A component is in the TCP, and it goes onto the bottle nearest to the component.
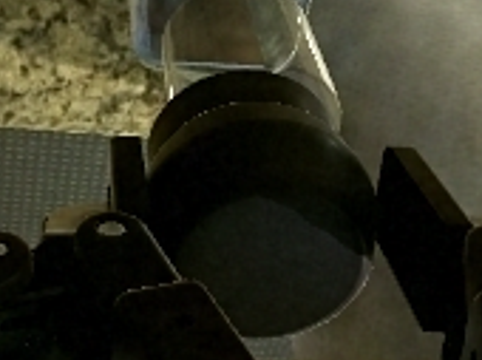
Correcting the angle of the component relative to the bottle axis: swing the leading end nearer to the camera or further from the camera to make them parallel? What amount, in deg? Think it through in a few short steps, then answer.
Leading end at (240, 151)
30 mm back along its center line: (258, 229)
If it were straight, that would be at (261, 246)
The difference has a component of 15.4 px nearer to the camera
At about 2.84 px/mm, that's 15.4 / 2.84 = 5.4 mm
Its rear end leans asin(5.4 / 30) = 10° that way, so its leading end points further from the camera
So: Nearer, 10 degrees
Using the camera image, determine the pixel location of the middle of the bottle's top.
(257, 134)
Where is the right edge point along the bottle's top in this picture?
(341, 115)
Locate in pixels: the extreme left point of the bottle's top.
(176, 152)
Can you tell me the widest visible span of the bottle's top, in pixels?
168 px
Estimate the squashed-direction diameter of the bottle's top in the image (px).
117 px
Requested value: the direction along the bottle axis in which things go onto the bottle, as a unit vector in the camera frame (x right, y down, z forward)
[-0.05, -0.63, 0.77]
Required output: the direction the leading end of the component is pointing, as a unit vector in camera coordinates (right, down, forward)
[-0.01, -0.49, 0.87]
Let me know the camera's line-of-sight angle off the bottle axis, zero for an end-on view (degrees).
45 degrees
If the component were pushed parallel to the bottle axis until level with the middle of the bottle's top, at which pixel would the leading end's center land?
(236, 136)
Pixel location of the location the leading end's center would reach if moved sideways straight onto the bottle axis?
(261, 148)
